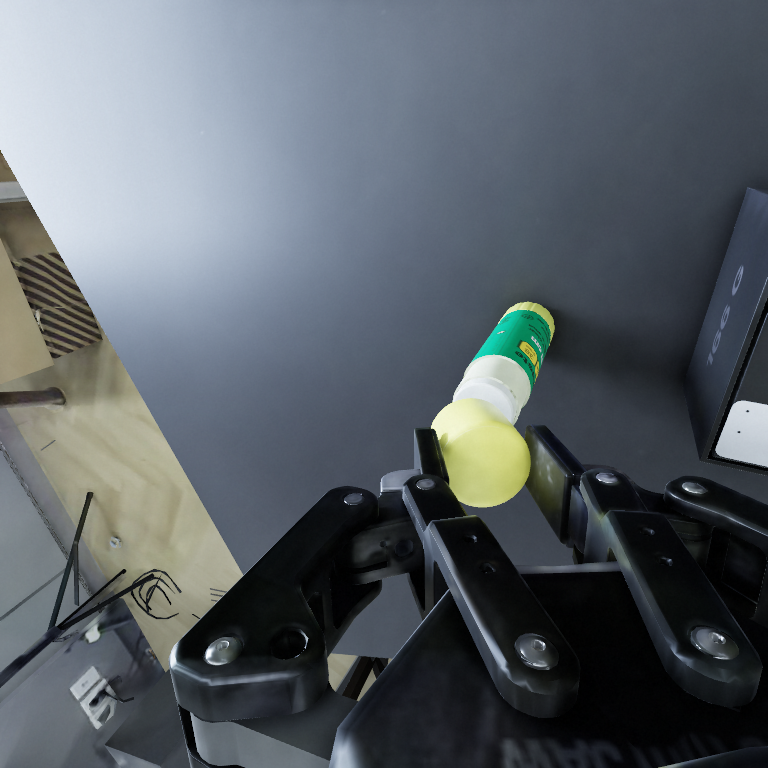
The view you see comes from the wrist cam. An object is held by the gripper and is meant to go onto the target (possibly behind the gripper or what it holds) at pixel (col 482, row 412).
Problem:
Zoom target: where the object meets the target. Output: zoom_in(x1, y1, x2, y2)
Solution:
zoom_in(400, 360, 550, 510)
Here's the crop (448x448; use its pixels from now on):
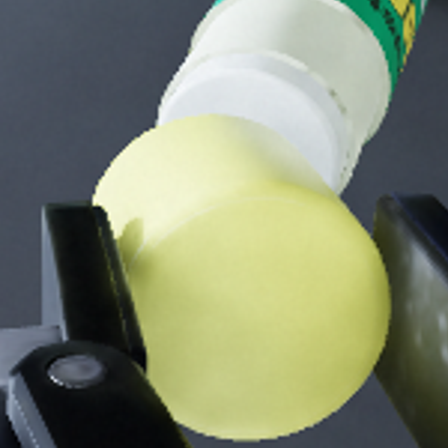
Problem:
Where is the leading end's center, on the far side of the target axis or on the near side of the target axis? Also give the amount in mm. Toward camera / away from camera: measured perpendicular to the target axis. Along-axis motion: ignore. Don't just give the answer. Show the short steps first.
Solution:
Leading end at (207, 229), target at (245, 155)
Gap along the axis ≈ 11.6 mm
Pushed straight on, it lands at (230, 186)
Its miss has a component of 34.8 px to the far side
Scale that way ≈ 6.39 px/mm
Offset = 34.8 / 6.39 = 5.4 mm
Answer: far side, 5.4 mm
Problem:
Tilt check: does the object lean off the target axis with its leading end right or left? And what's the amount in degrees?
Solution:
left, 18°
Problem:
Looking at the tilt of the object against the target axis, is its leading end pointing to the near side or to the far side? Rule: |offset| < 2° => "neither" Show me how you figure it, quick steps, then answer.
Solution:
Leading end at (207, 229)
20 mm back along its center line: (238, 287)
If it were straight, that would be at (163, 313)
The difference has a component of 47.5 px to the near side
At about 6.95 px/mm, that's 47.5 / 6.95 = 6.8 mm
Its back end leans asin(6.8 / 20) = 20° that way, so its leading end points to the far side
Answer: far side
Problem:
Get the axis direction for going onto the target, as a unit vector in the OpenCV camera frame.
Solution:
[0.40, -0.40, 0.82]
